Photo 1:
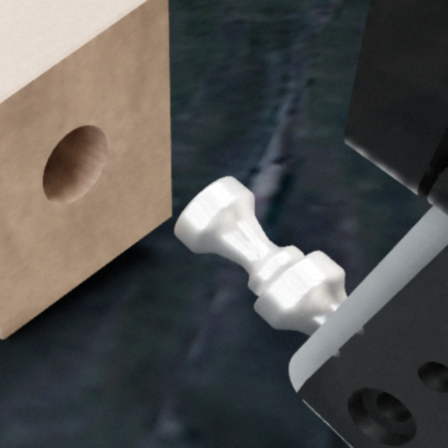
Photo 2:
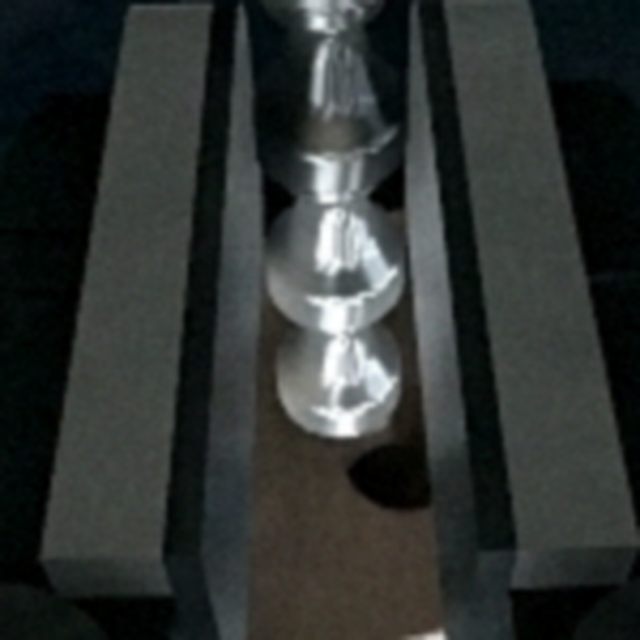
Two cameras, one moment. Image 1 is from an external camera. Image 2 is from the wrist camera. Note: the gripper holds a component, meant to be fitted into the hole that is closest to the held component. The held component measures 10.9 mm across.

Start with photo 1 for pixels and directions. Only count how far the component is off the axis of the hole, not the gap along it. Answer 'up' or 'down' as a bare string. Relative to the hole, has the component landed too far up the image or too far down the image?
up
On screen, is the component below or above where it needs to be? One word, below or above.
above
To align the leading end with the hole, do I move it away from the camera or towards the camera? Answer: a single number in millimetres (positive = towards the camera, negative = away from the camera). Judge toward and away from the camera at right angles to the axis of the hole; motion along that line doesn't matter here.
+4.9
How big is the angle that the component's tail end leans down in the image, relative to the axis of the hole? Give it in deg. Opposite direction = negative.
+10
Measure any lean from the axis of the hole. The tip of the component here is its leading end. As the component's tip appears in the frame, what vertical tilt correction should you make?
Tip tilted down
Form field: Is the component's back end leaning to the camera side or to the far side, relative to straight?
The back end leans 10° to the far side.
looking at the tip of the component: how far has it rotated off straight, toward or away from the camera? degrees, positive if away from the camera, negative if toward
-10°
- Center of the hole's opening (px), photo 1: x=75, y=166
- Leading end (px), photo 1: x=202, y=206
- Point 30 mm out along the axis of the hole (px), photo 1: x=214, y=253
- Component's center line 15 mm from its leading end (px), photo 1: x=278, y=274
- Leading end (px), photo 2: x=339, y=385
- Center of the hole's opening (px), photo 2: x=403, y=446
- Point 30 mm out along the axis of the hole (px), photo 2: x=418, y=351
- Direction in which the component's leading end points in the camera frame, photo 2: [0.03, 0.67, 0.75]
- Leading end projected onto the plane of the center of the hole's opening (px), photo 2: x=340, y=447
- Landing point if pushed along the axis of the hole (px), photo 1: x=106, y=151
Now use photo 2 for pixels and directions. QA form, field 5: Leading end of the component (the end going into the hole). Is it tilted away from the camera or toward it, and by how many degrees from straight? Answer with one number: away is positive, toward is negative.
-14°
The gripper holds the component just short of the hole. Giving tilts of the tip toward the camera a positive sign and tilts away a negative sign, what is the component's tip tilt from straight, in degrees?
+14°
